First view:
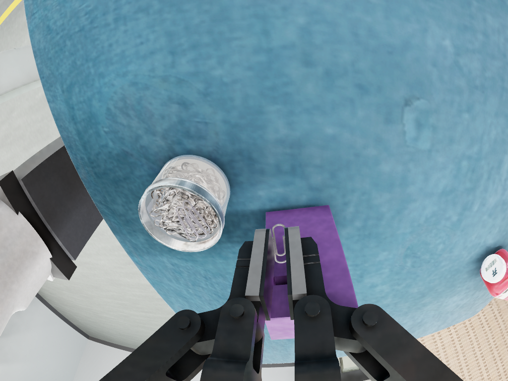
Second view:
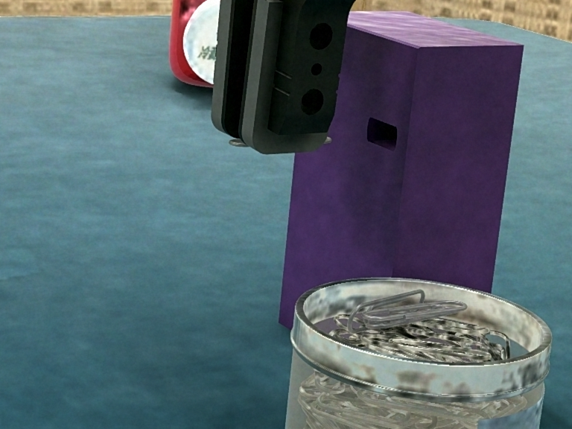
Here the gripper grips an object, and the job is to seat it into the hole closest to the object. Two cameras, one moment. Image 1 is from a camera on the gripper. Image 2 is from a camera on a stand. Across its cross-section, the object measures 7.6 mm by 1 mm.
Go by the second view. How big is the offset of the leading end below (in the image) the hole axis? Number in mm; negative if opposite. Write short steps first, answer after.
Leading end at [329, 138], hole at [381, 134]
Gap along the axis ≈ 16.2 mm
Pushed straight in, it lands at [380, 136]
Its miss has a component of 1.9 px toward the bottom of the picture
Scale that way ≈ 3.86 px/mm
Offset = 1.9 / 3.86 = 0.5 mm
So: 0.5

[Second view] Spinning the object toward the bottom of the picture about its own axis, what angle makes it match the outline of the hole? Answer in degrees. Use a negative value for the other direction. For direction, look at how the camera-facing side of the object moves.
3

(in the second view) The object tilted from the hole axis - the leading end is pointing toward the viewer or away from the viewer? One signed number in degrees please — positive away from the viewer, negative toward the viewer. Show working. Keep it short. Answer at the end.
Leading end at [329, 138]
20 mm back along its center line: [262, 142]
If it were straight, that would be at [262, 142]
The difference has a component of 0.2 px away from the viewer
At about 2.15 px/mm, that's 0.2 / 2.15 = 0.1 mm
Its tail end leans asin(0.1 / 20) = 0° that way
So: 0

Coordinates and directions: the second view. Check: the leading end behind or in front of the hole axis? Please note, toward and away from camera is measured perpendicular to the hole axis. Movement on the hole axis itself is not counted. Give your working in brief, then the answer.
The second view: leading end at [329, 138], hole at [381, 134]
The first view: leading end at [282, 262], hole at [283, 280]
Let g be the gap along the axis, d the offset away from the second view's camera, and s the offset downward in the second view
s ≈ 0.5 mm
In the second view it looks 13.4 mm out along the axis: 0.81 g + 0.59 d = 13.4
In the first view it looks 0.6 mm across the axis (right is positive): 0.98 d - 0.19 s = 0.6
Solving: g = 16.0 mm, d = 0.7 mm
So: Behind

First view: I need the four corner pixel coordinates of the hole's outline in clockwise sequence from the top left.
[272, 276], [294, 274], [295, 283], [272, 285]

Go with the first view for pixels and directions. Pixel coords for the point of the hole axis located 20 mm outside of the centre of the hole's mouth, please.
[280, 259]

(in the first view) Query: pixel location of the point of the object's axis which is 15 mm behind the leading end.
[279, 244]

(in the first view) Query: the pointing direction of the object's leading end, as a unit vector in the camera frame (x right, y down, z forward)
[0.16, 0.82, 0.55]

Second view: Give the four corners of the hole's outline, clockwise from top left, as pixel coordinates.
[368, 116], [398, 127], [395, 152], [366, 140]

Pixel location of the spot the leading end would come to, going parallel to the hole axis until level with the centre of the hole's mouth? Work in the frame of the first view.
[284, 279]
